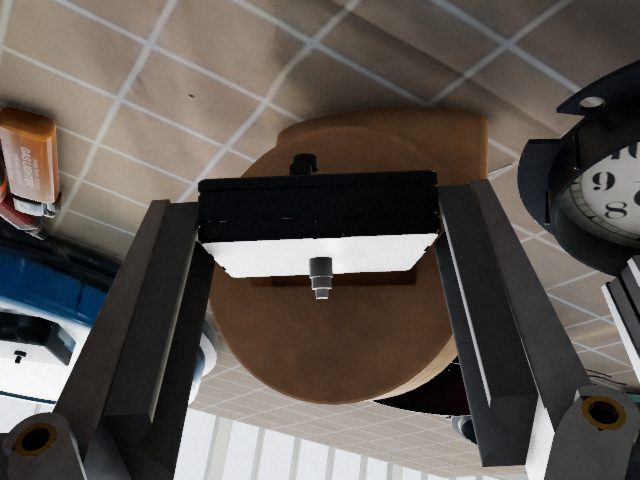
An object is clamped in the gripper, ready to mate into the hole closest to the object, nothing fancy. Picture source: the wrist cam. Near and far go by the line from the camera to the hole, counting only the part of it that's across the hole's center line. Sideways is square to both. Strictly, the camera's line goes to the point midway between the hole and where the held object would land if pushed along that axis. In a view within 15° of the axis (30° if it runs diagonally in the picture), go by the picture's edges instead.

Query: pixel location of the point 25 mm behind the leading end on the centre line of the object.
(319, 233)
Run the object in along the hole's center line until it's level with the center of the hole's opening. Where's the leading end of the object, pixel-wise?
(337, 259)
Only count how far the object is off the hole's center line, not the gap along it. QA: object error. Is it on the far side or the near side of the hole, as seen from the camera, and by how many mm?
Near side, 2.5 mm
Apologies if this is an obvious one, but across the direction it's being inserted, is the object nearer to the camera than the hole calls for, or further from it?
nearer
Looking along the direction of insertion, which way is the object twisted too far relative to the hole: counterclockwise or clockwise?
counterclockwise
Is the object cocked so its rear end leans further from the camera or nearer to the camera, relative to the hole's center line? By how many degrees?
Nearer, 17 degrees
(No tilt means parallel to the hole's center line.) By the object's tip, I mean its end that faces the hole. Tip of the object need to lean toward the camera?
Yes
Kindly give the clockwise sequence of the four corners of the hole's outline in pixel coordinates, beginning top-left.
(251, 236), (416, 230), (416, 285), (249, 287)
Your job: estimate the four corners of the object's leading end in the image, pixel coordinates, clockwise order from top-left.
(230, 230), (406, 223), (410, 270), (231, 278)
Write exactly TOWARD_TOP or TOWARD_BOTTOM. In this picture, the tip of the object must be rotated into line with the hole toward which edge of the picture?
TOWARD_TOP
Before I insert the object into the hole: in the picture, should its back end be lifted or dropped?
Dropped
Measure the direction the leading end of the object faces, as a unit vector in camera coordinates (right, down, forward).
[0.00, 0.20, 0.98]
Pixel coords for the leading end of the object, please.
(319, 250)
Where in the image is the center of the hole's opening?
(329, 259)
